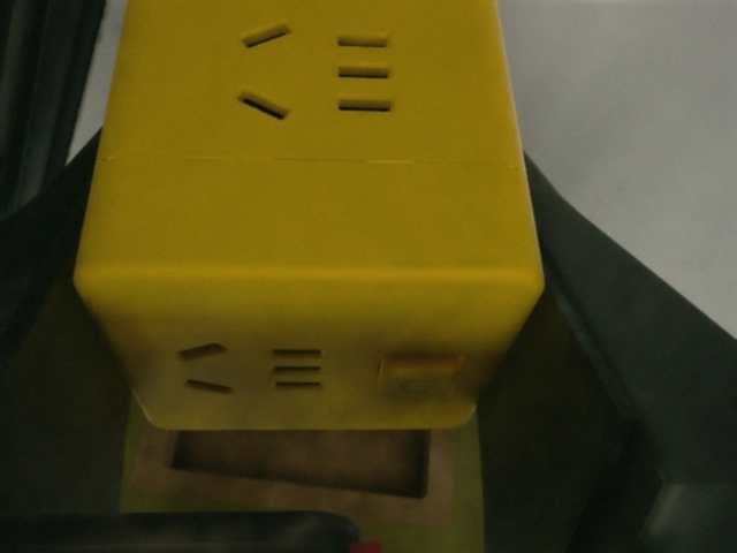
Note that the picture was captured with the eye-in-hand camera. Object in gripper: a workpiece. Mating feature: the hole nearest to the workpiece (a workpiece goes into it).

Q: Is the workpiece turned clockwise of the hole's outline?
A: No.
